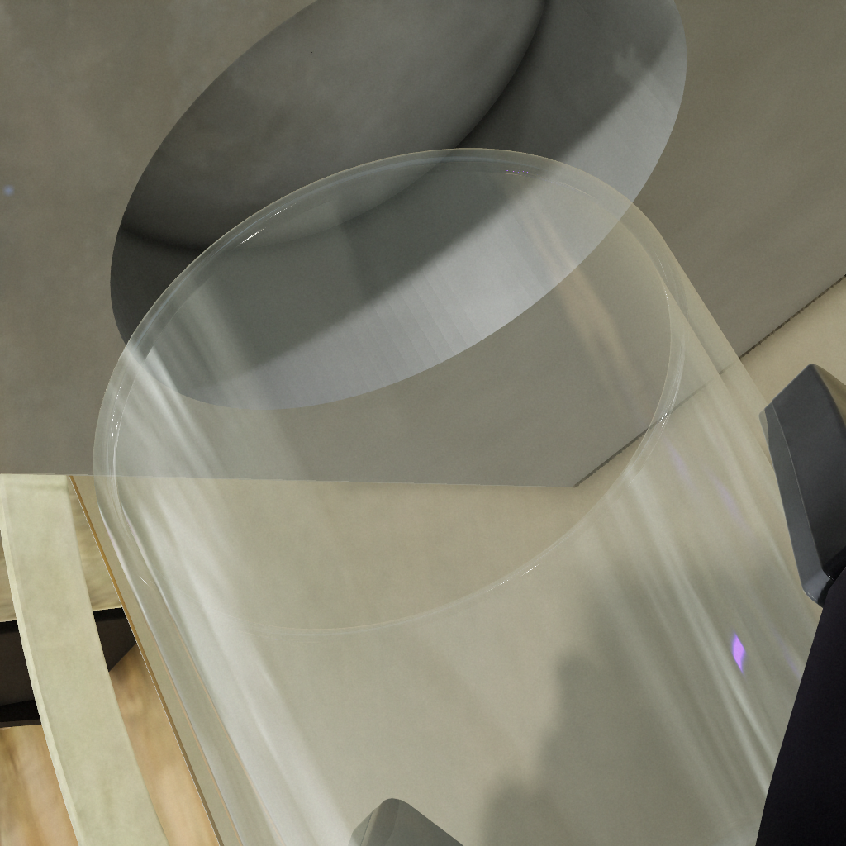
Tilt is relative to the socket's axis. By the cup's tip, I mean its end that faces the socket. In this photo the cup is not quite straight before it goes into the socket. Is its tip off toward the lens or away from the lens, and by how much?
Away from the lens, 21°
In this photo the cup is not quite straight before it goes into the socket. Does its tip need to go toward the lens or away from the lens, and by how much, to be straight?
Toward the lens, 21°
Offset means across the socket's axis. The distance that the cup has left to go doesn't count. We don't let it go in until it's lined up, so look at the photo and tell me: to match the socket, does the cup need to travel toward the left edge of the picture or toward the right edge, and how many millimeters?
Toward the right edge, 14.1 mm
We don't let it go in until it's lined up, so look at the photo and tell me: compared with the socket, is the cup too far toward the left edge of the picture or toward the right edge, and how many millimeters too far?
Toward the left edge, 14.1 mm
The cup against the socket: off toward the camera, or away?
away
